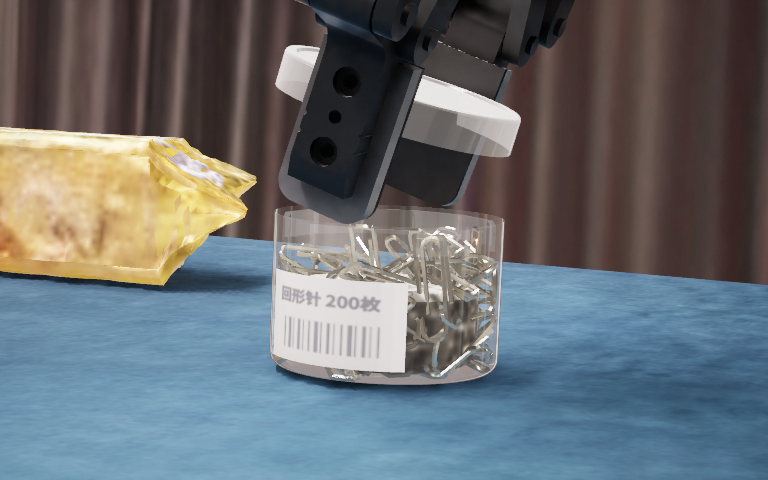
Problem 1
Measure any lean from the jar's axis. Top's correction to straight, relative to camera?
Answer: 4° away from the camera.

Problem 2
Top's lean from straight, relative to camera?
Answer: 4° toward the camera.

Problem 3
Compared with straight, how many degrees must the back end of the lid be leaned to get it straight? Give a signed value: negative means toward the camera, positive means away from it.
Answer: +4°

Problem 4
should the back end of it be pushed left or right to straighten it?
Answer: left

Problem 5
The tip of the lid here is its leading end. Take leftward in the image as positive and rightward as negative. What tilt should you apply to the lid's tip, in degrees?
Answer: -14°
